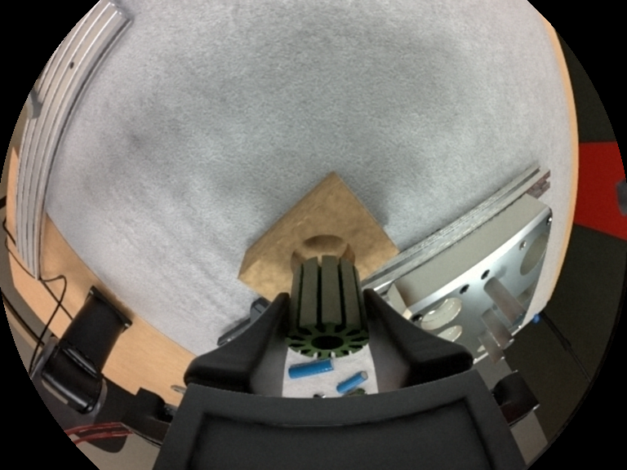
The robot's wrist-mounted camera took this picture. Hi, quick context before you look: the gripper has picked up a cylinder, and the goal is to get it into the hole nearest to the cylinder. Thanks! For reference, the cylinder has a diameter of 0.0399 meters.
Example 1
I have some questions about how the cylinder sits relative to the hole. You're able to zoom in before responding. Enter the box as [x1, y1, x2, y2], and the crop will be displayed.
[190, 200, 390, 400]
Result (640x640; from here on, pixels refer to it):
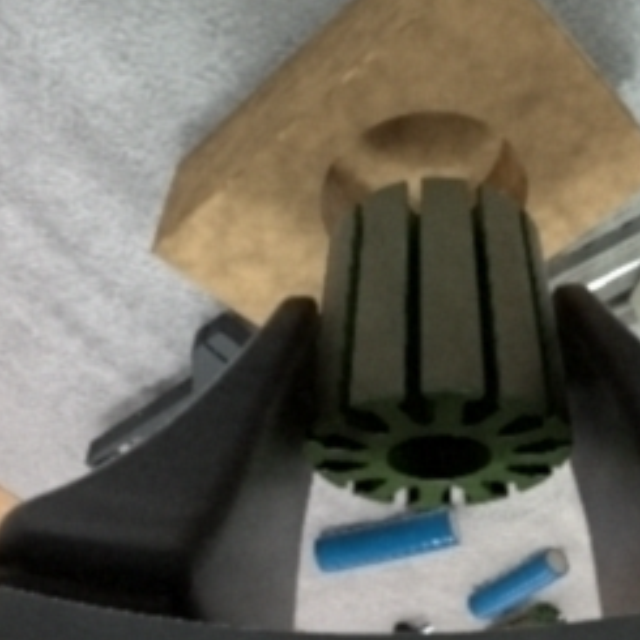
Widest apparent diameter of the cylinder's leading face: 212 px
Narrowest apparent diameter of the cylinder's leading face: 145 px
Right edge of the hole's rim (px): (528, 181)
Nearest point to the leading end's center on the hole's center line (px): (437, 262)
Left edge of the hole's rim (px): (322, 223)
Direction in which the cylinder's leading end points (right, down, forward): [0.02, -0.57, 0.82]
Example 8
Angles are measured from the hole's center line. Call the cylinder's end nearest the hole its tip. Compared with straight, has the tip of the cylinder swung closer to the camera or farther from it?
closer
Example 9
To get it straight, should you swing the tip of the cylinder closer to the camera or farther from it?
farther
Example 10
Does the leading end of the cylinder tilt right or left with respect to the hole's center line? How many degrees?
Right, 7.1°
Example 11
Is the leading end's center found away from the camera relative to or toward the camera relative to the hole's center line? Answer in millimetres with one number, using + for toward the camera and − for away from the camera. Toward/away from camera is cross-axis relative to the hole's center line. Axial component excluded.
2
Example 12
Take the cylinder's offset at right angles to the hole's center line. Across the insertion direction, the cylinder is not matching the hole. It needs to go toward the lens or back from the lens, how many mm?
Back from the lens, 2 mm.
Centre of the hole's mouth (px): (425, 203)
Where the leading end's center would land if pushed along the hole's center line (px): (423, 196)
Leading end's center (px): (435, 255)
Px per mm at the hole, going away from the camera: 3.8
